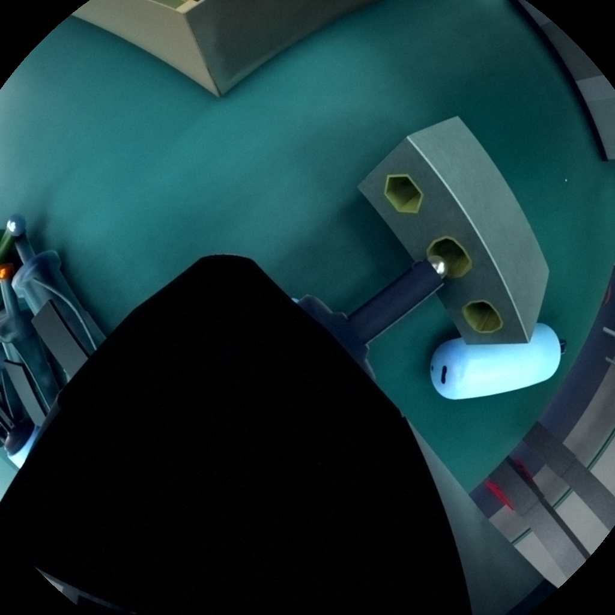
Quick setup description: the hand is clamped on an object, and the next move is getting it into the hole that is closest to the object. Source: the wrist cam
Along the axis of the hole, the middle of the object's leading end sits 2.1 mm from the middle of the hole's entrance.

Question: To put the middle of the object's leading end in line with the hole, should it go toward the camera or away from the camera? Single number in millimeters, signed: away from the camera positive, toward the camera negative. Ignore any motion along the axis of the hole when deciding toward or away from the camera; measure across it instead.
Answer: 0.2
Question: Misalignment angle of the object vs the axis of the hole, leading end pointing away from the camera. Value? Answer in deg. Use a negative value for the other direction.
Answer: -27
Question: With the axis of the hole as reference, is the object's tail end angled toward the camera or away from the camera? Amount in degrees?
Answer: 27 degrees away
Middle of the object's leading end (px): (444, 260)
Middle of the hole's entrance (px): (448, 258)
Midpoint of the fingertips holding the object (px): (249, 392)
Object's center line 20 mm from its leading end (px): (395, 300)
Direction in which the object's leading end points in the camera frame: [0.77, -0.61, -0.20]
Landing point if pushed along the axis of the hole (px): (447, 257)
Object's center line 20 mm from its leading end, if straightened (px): (412, 302)
